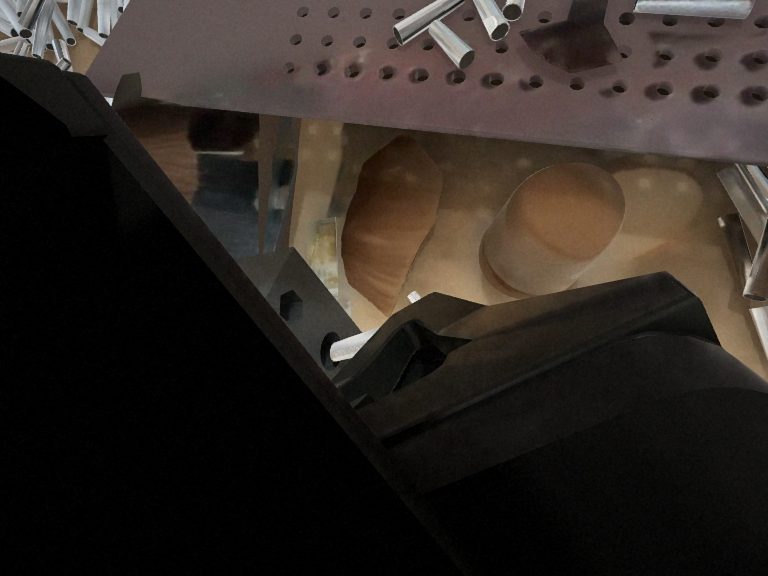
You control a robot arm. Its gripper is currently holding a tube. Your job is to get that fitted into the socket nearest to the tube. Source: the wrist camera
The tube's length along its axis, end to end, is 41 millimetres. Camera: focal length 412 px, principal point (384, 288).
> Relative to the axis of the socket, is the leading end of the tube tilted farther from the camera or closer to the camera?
Farther
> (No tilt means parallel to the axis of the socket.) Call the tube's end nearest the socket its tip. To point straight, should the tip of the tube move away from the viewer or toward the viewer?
toward
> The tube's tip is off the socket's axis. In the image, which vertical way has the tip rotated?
Down
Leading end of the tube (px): (335, 351)
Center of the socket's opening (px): (331, 351)
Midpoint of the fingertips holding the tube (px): (425, 325)
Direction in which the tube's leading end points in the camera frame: [-0.72, 0.28, 0.64]
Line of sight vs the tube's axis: 41.3 deg
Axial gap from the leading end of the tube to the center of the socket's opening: 1.4 mm
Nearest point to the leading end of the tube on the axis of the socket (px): (335, 350)
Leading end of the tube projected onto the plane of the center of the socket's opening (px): (331, 351)
